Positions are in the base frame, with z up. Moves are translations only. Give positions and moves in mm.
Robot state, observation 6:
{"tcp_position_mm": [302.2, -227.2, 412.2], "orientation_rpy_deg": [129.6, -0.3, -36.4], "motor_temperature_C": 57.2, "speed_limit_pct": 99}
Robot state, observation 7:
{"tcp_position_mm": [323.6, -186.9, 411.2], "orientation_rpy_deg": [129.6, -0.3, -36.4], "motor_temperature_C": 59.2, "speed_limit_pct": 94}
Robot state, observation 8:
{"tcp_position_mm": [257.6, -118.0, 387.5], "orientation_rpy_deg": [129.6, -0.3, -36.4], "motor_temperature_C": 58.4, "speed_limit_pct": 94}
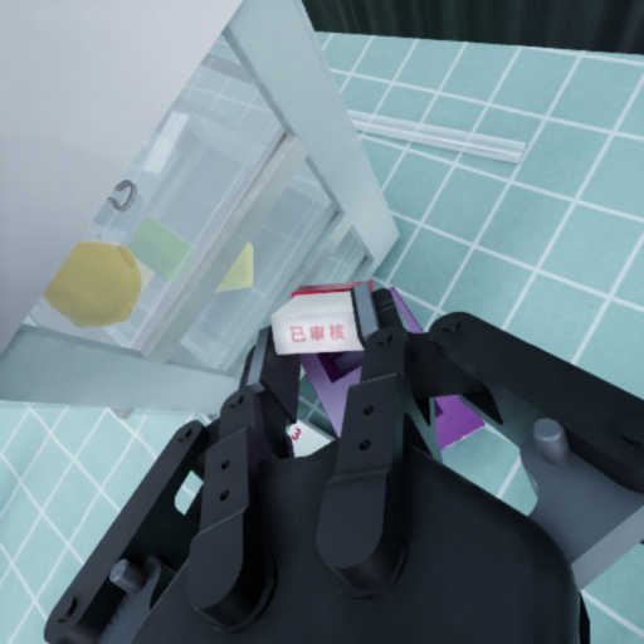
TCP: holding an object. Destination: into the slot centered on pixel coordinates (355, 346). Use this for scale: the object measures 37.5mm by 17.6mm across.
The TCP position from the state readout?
[257.6, -118.0, 387.5]

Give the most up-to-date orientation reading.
[129.6, -0.3, -36.4]

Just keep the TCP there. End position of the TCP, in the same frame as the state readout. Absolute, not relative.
[257.6, -118.0, 387.5]
